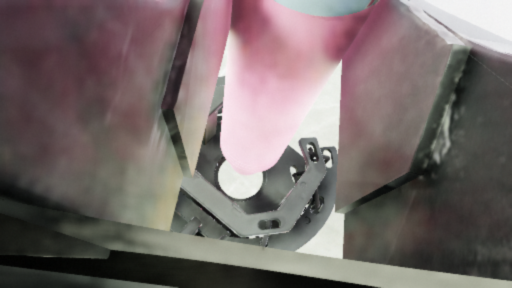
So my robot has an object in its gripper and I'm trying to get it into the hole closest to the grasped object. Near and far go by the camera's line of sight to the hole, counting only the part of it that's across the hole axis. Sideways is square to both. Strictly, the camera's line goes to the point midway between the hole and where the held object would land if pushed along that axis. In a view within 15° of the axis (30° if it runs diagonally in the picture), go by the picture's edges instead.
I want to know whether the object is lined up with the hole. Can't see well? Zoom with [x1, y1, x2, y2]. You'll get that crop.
[200, 120, 310, 230]
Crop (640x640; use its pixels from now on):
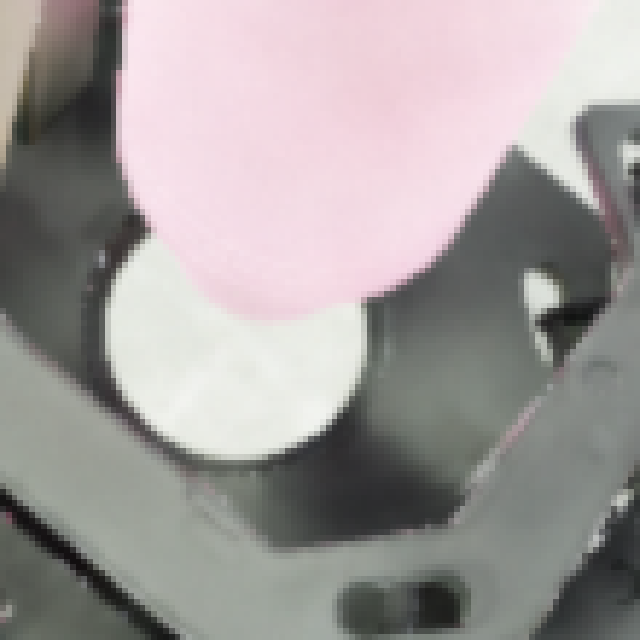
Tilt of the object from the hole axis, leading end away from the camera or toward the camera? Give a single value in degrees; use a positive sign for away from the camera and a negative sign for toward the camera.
+1
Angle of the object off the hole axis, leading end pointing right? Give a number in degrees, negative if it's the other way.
+1
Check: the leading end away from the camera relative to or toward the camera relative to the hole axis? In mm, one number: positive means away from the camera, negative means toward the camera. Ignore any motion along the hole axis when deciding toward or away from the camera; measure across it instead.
+5.1
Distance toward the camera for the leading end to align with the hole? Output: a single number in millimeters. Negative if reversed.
+5.1
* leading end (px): [263, 247]
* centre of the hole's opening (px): [236, 322]
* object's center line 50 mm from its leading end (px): [320, 76]
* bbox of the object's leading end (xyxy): [179, 168, 345, 327]
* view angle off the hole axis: 16 degrees
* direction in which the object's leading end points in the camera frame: [-0.12, 0.32, 0.94]
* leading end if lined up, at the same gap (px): [248, 293]
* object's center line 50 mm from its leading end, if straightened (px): [334, 72]
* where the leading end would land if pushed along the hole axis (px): [250, 277]
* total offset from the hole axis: 5.1 mm
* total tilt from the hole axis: 1 degree
